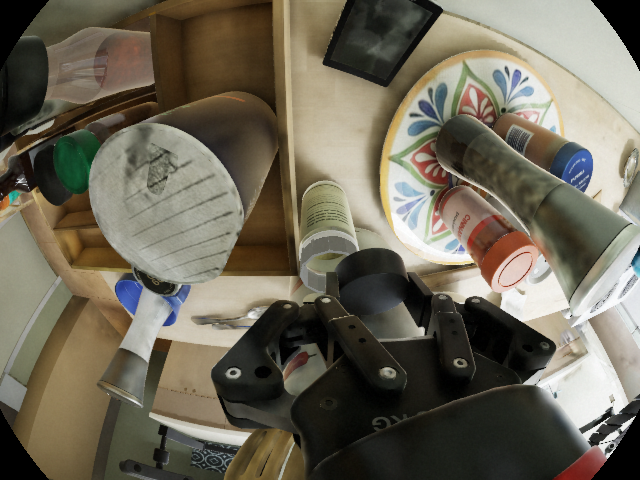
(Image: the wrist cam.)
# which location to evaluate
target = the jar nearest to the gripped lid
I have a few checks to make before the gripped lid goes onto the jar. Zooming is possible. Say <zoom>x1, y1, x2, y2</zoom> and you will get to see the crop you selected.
<zoom>240, 140, 480, 380</zoom>
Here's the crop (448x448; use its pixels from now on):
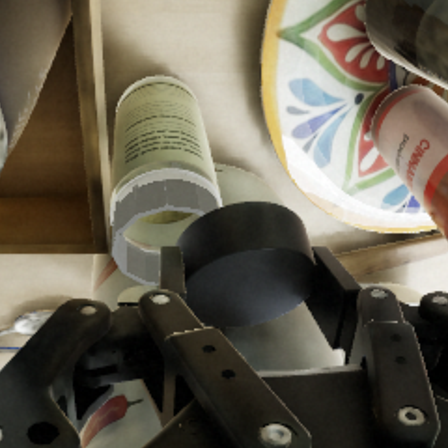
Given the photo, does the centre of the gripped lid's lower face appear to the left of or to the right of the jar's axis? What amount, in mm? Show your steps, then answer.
Leading end at (240, 248), jar at (170, 250)
Gap along the axis ≈ 4.6 mm
Pushed straight on, it lands at (238, 239)
Its miss has a component of 69.5 px to the right
Scale that way ≈ 2.66 px/mm
Offset = 69.5 / 2.66 = 26.1 mm
Answer: right, 26.1 mm
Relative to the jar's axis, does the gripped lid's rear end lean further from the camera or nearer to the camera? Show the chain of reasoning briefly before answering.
Leading end at (240, 248)
20 mm back along its center line: (249, 293)
If it were straight, that would be at (250, 289)
The difference has a component of 3.5 px further from the camera
At about 1.81 px/mm, that's 3.5 / 1.81 = 1.9 mm
Its rear end leans asin(1.9 / 20) = 5° that way, so its leading end points nearer to the camera
Answer: further
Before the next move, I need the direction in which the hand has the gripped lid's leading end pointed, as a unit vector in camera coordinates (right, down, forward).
[-0.02, -0.68, 0.73]
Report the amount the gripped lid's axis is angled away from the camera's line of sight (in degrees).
52°
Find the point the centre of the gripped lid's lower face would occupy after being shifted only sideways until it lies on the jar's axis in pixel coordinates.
(171, 259)
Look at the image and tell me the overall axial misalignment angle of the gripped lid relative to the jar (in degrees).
6°
